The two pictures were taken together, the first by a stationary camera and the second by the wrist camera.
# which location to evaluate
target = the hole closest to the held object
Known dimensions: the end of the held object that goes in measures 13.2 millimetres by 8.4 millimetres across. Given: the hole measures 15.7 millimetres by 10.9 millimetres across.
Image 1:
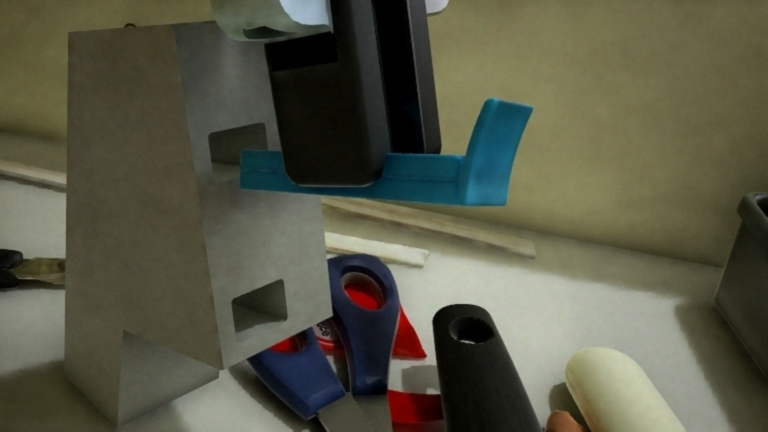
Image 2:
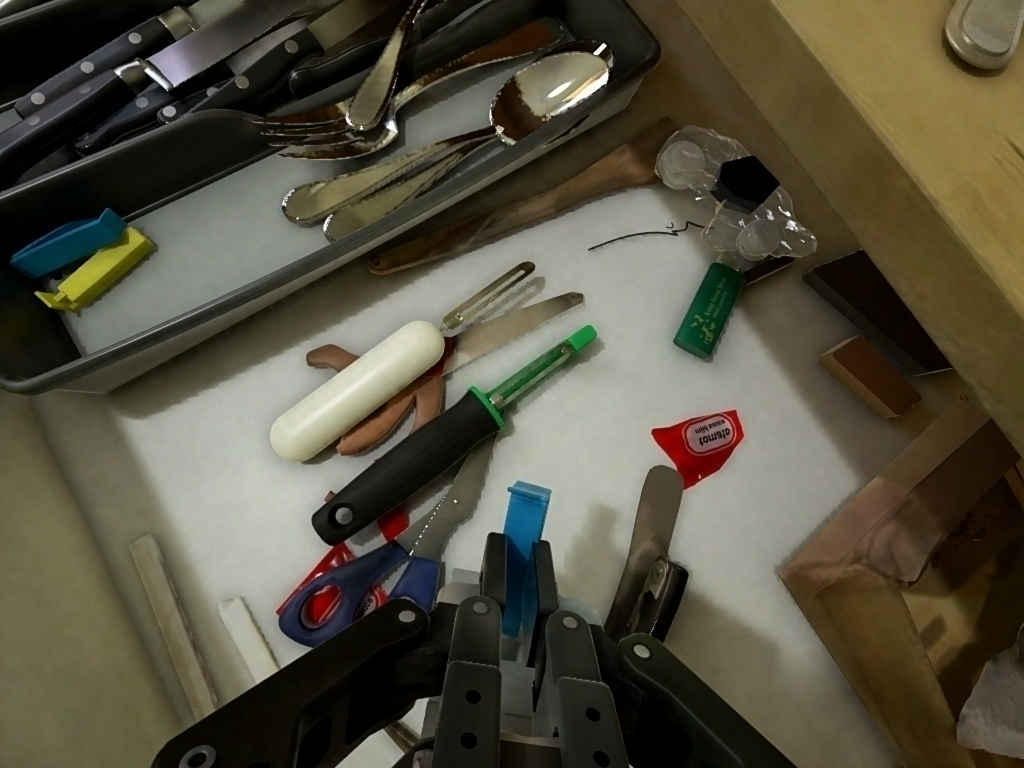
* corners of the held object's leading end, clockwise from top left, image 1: (239, 149), (286, 152), (285, 190), (237, 188)
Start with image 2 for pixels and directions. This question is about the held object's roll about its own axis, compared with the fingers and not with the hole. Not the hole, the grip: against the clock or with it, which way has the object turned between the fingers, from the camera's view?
with
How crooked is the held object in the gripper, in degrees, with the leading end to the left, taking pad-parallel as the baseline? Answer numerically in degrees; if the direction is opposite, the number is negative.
0
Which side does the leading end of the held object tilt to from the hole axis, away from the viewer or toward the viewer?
away
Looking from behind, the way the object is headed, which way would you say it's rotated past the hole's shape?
Clockwise.
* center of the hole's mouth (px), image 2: (500, 648)
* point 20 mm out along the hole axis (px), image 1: (303, 158)
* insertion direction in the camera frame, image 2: [-0.20, 0.97, 0.17]
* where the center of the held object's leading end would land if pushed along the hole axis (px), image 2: (499, 641)
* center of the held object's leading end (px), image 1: (262, 170)
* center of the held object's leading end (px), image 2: (503, 626)
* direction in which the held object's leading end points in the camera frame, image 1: [-0.76, -0.06, 0.64]
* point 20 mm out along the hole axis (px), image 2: (511, 600)
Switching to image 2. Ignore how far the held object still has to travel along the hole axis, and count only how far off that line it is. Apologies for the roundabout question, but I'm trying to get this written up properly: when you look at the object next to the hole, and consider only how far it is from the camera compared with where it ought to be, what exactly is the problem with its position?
It's too far from the camera
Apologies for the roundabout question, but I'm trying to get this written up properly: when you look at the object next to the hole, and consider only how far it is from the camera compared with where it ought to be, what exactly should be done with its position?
Move it closer to the camera
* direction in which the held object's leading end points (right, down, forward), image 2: [-0.18, 0.96, 0.22]
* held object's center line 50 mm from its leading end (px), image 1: (455, 177)
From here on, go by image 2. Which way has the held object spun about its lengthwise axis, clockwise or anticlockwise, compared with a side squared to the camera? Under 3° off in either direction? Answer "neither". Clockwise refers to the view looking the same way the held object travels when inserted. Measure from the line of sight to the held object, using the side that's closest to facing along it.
clockwise
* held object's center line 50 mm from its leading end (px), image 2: (528, 506)
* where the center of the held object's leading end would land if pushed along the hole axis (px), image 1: (243, 168)
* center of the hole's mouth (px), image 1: (240, 152)
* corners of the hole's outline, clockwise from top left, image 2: (480, 634), (521, 641), (522, 662), (479, 655)
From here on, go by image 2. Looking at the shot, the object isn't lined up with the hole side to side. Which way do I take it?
Right
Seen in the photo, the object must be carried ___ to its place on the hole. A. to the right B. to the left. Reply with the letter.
A
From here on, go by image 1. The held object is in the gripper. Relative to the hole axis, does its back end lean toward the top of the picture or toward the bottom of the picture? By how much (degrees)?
up, 3°
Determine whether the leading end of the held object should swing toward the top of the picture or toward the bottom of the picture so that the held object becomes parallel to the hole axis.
up
